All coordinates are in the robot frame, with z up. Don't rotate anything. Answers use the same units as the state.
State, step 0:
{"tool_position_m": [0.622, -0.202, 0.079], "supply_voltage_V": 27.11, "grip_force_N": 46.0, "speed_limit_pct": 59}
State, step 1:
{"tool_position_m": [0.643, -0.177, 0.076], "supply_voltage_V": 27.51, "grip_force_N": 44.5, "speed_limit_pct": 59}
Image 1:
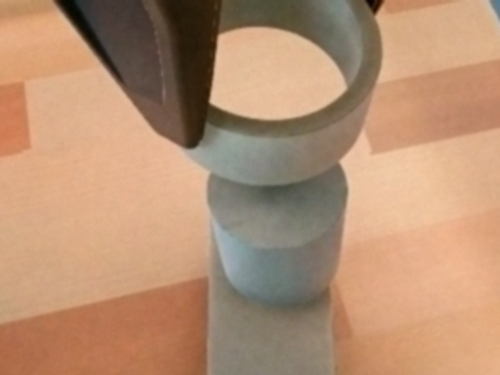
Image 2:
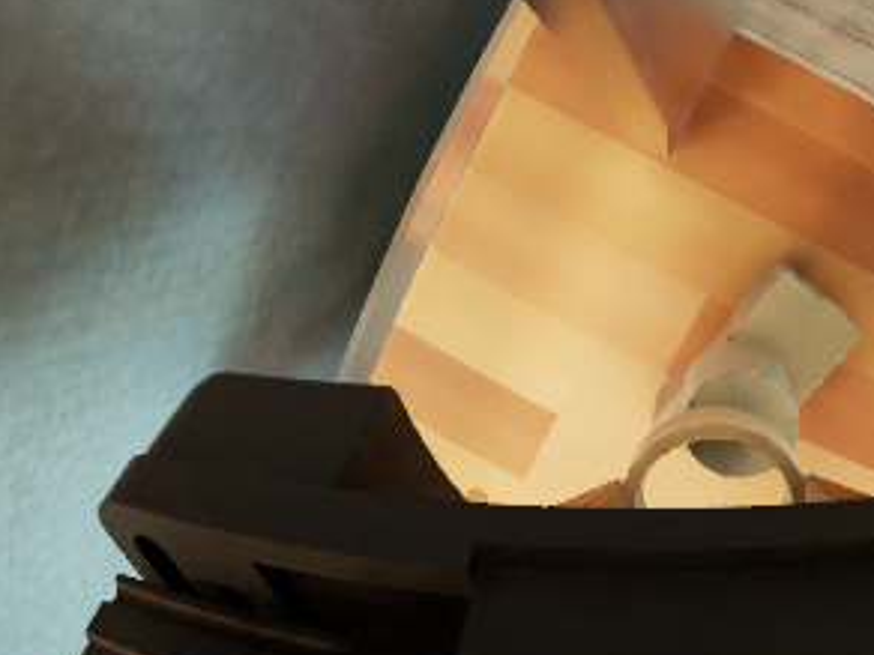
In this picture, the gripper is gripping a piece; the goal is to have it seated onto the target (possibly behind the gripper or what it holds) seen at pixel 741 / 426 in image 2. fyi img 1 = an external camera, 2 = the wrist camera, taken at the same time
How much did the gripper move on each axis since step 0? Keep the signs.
[0.021, 0.025, -0.003]
